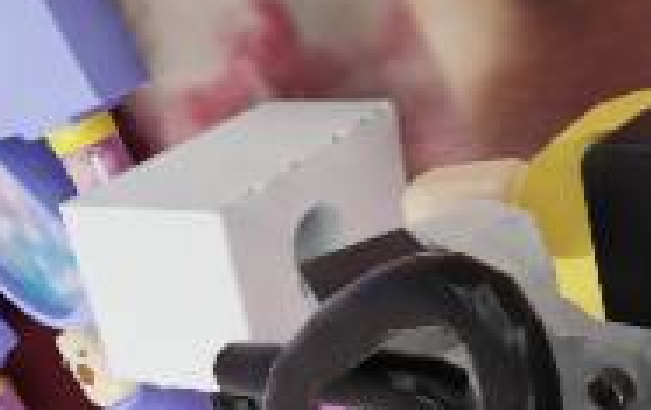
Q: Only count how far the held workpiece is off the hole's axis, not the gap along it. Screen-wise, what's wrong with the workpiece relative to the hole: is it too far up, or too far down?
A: It's too far up on the screen.
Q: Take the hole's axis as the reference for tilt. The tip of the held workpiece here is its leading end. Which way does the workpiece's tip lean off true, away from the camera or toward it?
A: Away
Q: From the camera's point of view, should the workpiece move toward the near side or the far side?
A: Toward the near side.
